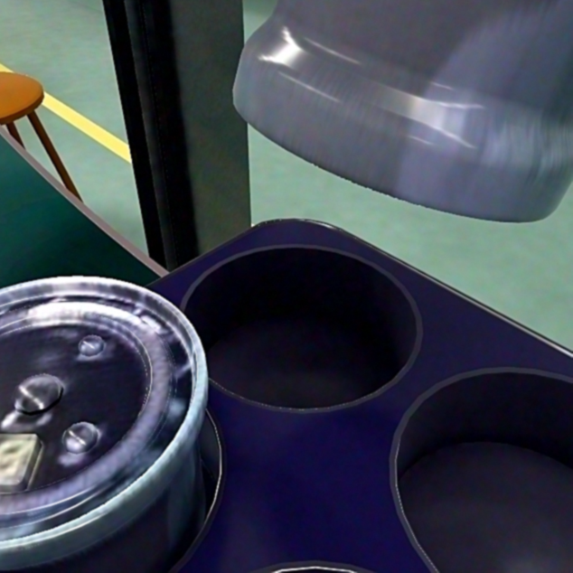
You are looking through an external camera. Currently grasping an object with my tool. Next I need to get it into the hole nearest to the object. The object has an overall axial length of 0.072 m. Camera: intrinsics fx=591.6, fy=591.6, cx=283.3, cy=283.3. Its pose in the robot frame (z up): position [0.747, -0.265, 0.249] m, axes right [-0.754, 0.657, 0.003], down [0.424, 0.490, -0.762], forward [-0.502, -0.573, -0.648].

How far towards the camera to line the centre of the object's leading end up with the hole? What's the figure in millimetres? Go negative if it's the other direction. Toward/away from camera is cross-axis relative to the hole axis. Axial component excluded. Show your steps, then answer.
Bottom at [392, 145], hole at [298, 316]
Gap along the axis ≈ 69.9 mm
Pushed straight in, it lands at [362, 365]
Its miss has a component of 43.8 px towards the camera
Scale that way ≈ 2.37 px/mm
Offset = 43.8 / 2.37 = 18.5 mm
=> -18.5
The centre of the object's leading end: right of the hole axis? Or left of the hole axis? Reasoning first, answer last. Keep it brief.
Bottom at [392, 145], hole at [298, 316]
Gap along the axis ≈ 69.9 mm
Pushed straight in, it lands at [362, 365]
Its miss has a component of 67.3 px right
Scale that way ≈ 3.31 px/mm
Offset = 67.3 / 3.31 = 20.3 mm
=> right
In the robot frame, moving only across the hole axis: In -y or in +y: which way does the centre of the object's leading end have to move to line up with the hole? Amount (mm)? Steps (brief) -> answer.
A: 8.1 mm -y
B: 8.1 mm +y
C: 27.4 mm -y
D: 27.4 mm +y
Move right ≈ -20.3 mm, along [-0.67, 0.74, 0.00]
Move away from the camera ≈ 18.5 mm, along [-0.74, -0.67, 0.00]
y: -20.3 × 0.74 + 18.5 × -0.67 = -27.4 mm
=> C
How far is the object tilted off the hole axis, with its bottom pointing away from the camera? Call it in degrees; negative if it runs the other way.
-12
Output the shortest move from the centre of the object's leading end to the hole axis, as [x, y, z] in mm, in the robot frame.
[0.1, -27.5, 0.0]
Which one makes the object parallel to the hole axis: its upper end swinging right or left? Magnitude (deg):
left, 15 degrees
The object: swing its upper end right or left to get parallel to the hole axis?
left
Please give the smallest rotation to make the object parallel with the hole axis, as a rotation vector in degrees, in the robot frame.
[3, 18, 0]
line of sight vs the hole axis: 47 degrees
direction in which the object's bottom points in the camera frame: [-0.28, 0.83, 0.49]
